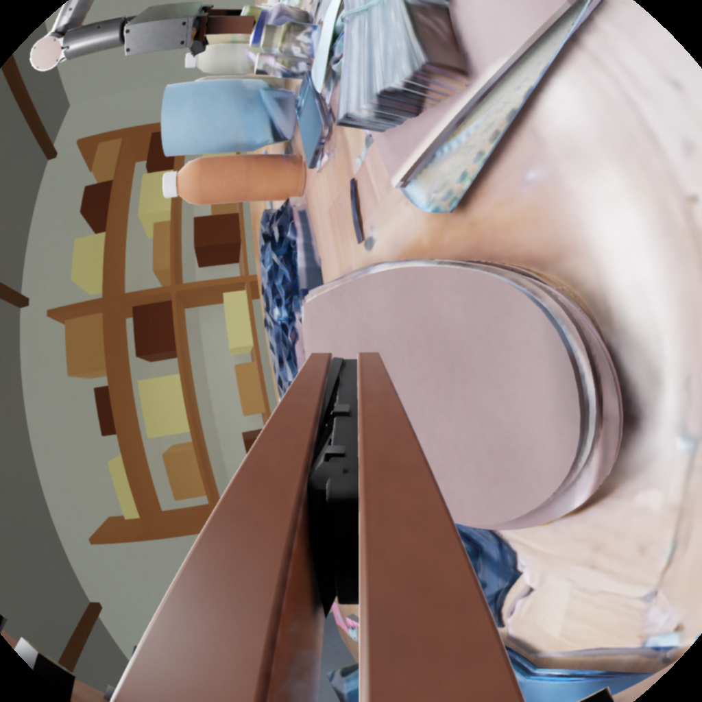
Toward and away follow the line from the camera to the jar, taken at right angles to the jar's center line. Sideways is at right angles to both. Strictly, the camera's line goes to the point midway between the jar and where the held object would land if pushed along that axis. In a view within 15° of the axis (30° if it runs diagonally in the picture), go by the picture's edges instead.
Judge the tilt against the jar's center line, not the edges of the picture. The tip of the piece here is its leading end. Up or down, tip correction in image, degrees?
Up 10°
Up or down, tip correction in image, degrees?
Up 10°
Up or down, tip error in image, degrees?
Down 10°
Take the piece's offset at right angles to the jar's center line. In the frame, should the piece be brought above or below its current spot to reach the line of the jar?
Below
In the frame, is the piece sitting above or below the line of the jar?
Above
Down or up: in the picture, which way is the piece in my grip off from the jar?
up
